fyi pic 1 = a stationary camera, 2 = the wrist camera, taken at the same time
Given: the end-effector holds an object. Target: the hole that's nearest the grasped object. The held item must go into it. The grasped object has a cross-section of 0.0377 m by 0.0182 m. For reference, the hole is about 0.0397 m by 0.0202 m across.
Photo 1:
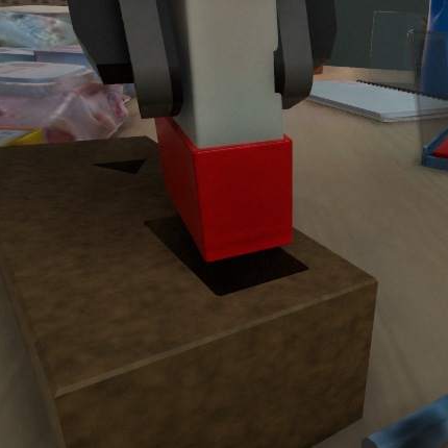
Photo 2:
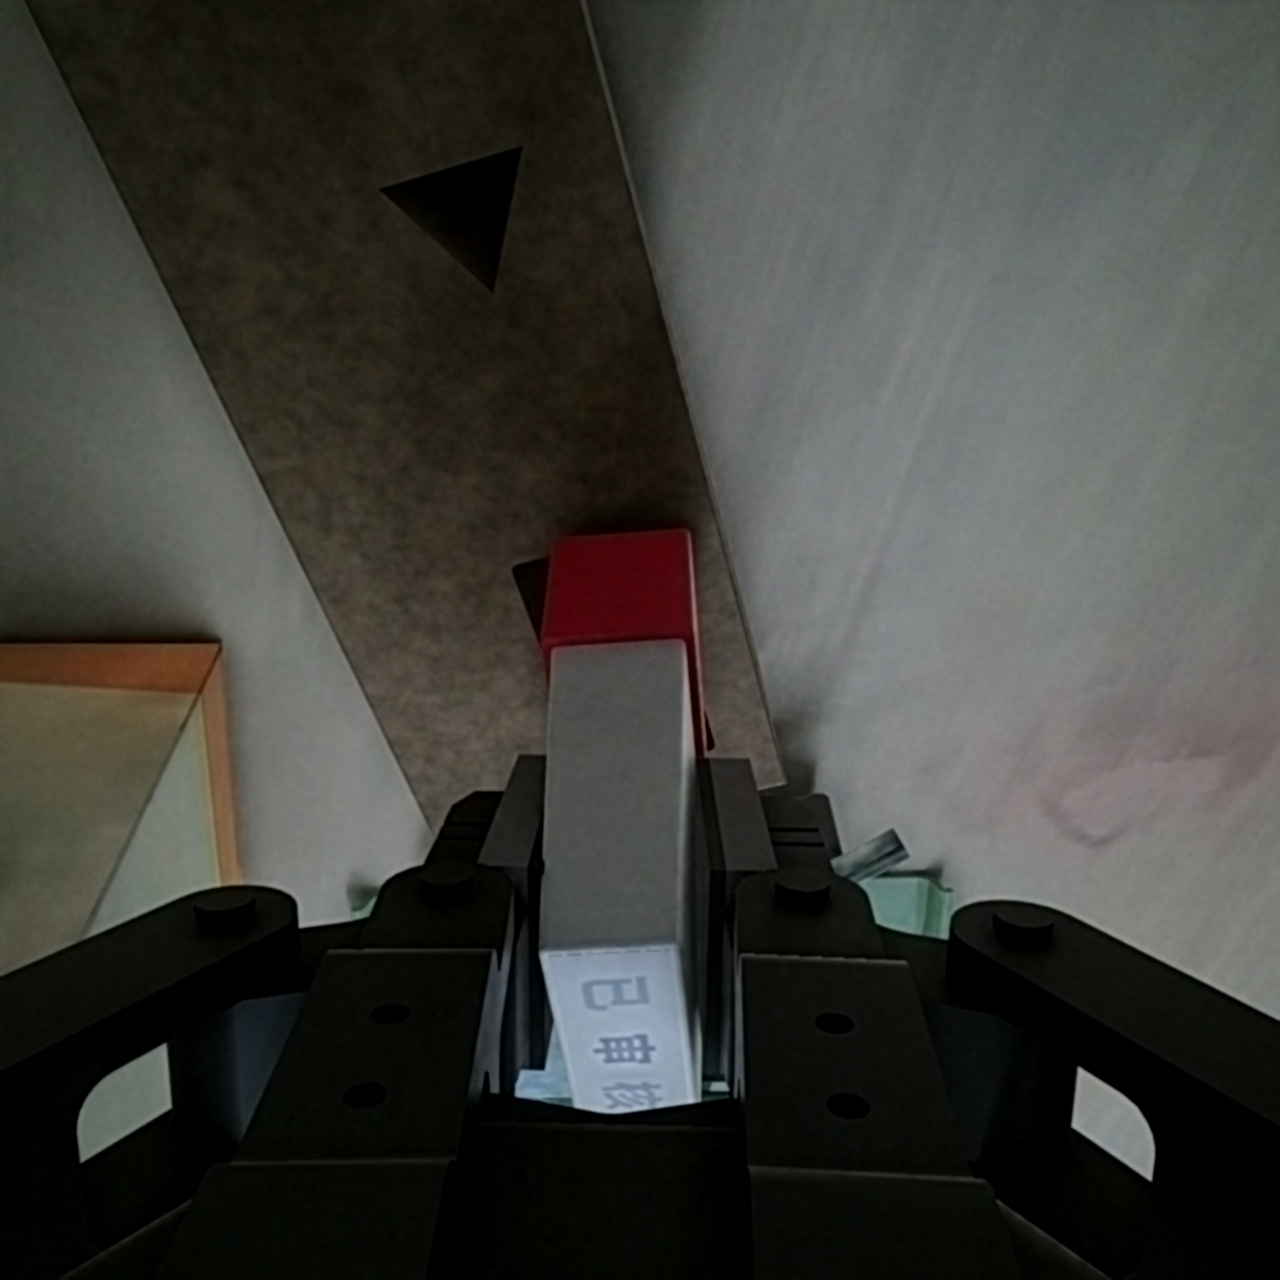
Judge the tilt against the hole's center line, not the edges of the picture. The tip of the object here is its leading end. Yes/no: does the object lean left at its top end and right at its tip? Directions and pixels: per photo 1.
yes
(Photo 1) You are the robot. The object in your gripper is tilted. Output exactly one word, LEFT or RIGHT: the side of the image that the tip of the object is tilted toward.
RIGHT
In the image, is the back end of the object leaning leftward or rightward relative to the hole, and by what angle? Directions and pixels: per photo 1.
Leftward, 2°
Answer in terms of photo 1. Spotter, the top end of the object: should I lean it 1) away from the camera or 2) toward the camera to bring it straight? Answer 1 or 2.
1
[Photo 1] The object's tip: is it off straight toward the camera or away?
Away, by 5°.
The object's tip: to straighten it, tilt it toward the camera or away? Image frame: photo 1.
Toward, by 5°.
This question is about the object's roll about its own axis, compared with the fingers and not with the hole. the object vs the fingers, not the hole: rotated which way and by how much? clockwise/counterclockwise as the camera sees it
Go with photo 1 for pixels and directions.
counterclockwise, 6°
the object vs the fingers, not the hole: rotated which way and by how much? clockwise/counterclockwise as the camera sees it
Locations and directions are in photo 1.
counterclockwise, 6°
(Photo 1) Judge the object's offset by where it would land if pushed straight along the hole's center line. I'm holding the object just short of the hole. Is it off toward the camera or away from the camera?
It's off away from the camera.
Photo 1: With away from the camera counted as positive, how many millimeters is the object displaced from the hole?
6 mm
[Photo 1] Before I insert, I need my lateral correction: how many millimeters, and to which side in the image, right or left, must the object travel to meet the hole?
1 mm, left
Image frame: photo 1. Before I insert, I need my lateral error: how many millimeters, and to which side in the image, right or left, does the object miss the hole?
1 mm, right
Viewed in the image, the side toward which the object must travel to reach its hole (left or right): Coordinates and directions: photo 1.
Left
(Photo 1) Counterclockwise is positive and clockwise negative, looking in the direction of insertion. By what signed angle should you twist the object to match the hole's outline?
+10°
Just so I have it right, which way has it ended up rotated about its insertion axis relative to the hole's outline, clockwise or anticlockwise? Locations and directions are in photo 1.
Clockwise
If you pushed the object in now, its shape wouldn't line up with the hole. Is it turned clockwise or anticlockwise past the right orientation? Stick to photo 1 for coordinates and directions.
It's turned clockwise past it.
